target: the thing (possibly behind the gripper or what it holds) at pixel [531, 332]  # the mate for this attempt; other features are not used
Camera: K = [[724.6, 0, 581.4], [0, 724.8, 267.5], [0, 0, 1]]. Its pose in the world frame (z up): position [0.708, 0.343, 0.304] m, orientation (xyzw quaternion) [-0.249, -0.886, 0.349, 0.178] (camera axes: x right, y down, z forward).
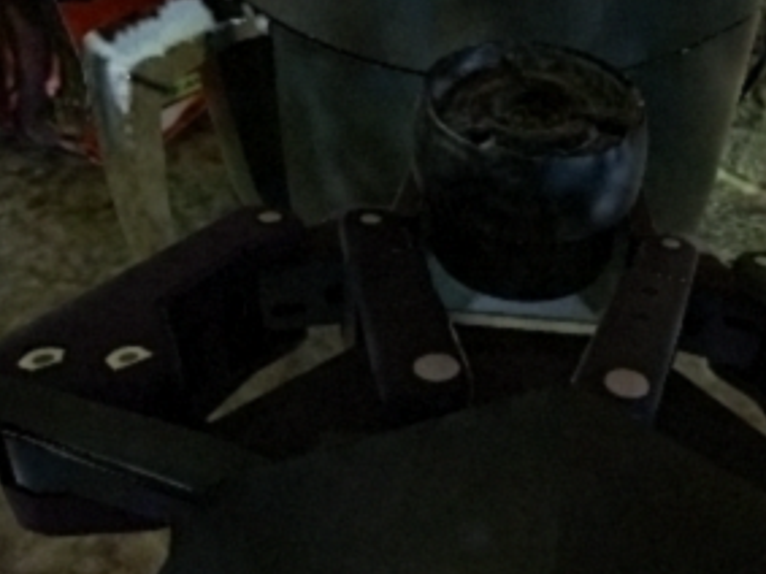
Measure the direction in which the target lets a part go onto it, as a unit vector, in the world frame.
[0.00, 0.00, -1.00]

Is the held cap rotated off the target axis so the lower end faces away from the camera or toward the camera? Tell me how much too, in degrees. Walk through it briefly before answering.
Lower end at [522, 238]
30 mm back along its center line: [532, 140]
If it were straight, that would be at [533, 141]
The difference has a component of 0.6 px away from the camera
At about 2.54 px/mm, that's 0.6 / 2.54 = 0.2 mm
Its top leans asin(0.2 / 30) = 0° that way
Answer: 0°

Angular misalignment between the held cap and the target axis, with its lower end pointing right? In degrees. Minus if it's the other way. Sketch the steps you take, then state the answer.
Lower end at [522, 238]
30 mm back along its center line: [532, 140]
If it were straight, that would be at [533, 141]
The difference has a component of 1.5 px left
At about 4.41 px/mm, that's 1.5 / 4.41 = 0.3 mm
Its top leans asin(0.3 / 30) = 1° that way, so its lower end points right
Answer: 1

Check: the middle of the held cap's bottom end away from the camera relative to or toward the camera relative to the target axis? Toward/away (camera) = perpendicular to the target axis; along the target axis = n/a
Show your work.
Lower end at [522, 238], target at [531, 332]
Gap along the axis ≈ 29.9 mm
Pushed straight on, it lands at [513, 315]
Its miss has a component of 14.8 px away from the camera
Scale that way ≈ 2.68 px/mm
Offset = 14.8 / 2.68 = 5.5 mm
Answer: Away

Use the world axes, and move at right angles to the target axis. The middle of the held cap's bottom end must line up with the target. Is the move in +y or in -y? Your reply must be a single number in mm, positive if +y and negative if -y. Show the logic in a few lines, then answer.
Move right ≈ 5.5 mm, along [-0.80, 0.60, 0.00]
Move away from the camera ≈ -5.5 mm, along [-0.60, -0.80, 0.00]
y: 5.5 × 0.6 + -5.5 × -0.8 = 7.7 mm
Answer: 7.7

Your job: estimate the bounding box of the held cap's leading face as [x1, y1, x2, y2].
[430, 182, 612, 305]

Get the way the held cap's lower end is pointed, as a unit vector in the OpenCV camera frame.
[-0.13, 0.71, 0.69]

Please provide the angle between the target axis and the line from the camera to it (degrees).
40°

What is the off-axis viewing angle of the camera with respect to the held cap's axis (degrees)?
48°
